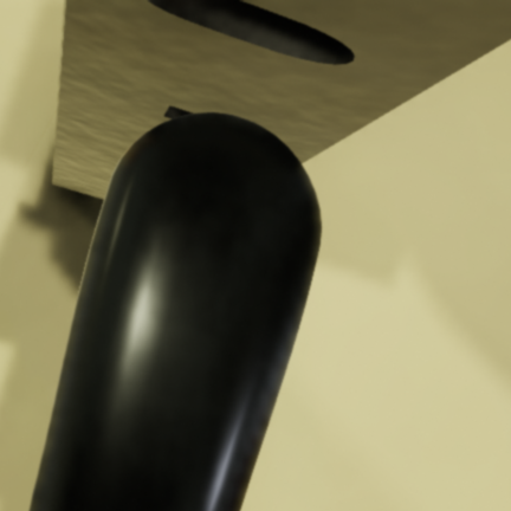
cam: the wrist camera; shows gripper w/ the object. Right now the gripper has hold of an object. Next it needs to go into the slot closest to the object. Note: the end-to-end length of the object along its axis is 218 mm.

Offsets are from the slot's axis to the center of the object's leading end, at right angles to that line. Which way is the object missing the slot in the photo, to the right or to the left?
It's missing it to the right.
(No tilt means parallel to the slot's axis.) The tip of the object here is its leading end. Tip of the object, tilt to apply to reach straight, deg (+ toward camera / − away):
5°
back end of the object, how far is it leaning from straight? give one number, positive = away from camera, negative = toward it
-5°
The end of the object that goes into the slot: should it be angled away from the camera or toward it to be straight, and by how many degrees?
Toward the camera, 5°
